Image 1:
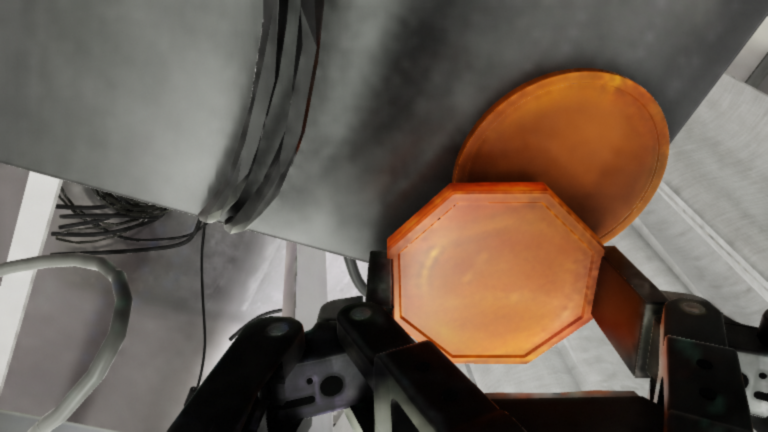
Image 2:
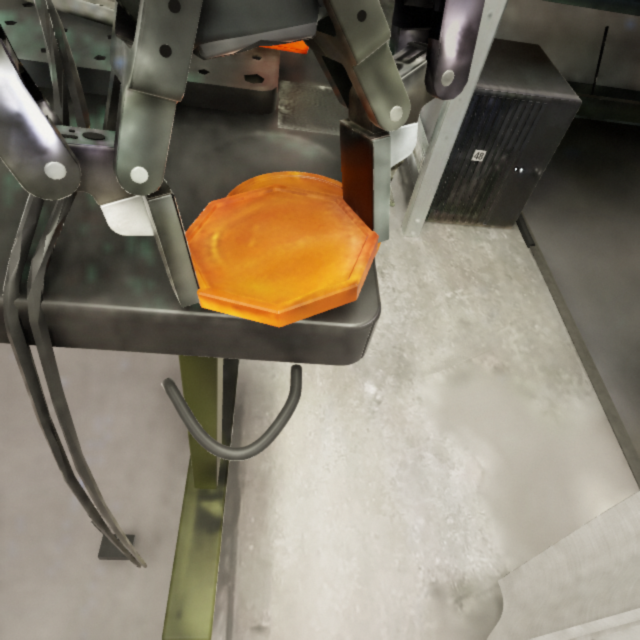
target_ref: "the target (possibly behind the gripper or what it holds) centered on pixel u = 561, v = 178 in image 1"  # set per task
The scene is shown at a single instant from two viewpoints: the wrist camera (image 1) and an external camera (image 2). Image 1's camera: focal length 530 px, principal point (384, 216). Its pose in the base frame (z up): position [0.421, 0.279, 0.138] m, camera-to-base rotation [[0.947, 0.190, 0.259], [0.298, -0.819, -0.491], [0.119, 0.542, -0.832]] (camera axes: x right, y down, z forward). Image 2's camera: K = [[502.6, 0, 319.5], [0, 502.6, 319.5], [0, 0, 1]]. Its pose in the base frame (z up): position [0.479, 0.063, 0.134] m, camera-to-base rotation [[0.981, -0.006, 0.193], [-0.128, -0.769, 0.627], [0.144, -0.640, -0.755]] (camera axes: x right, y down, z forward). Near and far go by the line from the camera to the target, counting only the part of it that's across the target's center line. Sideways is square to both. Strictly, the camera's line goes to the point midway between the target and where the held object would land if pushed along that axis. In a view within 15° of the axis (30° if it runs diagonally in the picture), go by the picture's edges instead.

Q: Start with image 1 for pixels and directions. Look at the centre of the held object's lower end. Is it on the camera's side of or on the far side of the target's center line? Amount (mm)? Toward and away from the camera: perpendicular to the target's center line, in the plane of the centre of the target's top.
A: 11 mm to the far side
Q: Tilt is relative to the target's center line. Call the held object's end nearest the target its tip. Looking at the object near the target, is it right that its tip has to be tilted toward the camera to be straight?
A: Yes
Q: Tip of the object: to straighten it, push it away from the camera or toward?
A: Toward
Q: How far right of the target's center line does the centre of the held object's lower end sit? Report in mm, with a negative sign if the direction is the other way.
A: -33
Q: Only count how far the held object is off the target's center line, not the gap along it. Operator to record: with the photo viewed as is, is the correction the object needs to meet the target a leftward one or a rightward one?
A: Rightward
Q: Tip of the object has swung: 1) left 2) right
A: 2
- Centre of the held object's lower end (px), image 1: (489, 273)
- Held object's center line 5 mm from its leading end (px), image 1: (492, 282)
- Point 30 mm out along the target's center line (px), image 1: (608, 235)
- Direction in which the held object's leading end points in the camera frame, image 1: [0.01, -0.47, 0.88]
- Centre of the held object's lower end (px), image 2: (278, 255)
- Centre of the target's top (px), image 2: (302, 218)
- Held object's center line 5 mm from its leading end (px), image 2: (277, 243)
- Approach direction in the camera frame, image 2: [-0.14, 0.64, 0.75]
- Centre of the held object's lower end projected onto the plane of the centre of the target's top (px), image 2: (276, 274)
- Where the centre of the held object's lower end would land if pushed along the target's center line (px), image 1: (481, 254)
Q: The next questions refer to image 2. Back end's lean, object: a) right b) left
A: b
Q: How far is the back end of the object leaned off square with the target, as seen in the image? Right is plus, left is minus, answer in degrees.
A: -9°
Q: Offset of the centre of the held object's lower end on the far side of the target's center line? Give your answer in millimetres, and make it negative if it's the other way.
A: -34
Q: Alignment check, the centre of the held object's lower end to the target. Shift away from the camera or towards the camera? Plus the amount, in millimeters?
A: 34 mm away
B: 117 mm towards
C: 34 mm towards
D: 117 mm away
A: A
